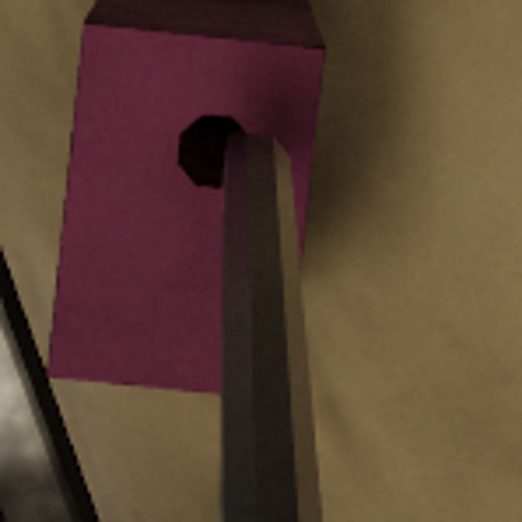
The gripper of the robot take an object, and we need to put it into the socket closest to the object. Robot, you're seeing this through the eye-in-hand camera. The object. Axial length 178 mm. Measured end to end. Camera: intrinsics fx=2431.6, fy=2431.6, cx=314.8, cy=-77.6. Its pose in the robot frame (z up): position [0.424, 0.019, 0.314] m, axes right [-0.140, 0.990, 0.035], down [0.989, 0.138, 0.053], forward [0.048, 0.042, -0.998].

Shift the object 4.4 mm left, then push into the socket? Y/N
No. Tilt the object's tail end 6.7 degrees up in the image, pivoting on its leading end. Then make that move, and push it straight in.

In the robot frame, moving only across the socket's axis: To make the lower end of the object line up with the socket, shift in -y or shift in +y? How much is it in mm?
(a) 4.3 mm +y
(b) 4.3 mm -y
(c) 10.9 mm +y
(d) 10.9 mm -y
b

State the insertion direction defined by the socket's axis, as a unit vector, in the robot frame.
[0.00, 0.00, -1.00]

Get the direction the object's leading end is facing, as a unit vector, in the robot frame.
[-0.12, -0.02, -0.99]

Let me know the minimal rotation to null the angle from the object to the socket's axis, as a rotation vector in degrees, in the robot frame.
[1, -7, 0]

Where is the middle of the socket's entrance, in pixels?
(214, 151)

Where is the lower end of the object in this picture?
(256, 163)

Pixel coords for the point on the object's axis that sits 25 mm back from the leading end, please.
(259, 235)

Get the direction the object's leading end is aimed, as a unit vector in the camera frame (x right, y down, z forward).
[-0.03, -0.17, 0.98]

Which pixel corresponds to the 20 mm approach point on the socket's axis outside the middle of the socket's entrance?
(213, 181)

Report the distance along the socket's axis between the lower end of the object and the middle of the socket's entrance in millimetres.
Can't tell exactly from nearly end-on: probably 0 to 19 mm. A look from the side would settle it.

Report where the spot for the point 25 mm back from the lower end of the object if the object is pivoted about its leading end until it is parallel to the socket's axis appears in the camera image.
(259, 204)

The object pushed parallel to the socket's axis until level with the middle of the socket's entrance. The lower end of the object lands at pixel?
(255, 152)
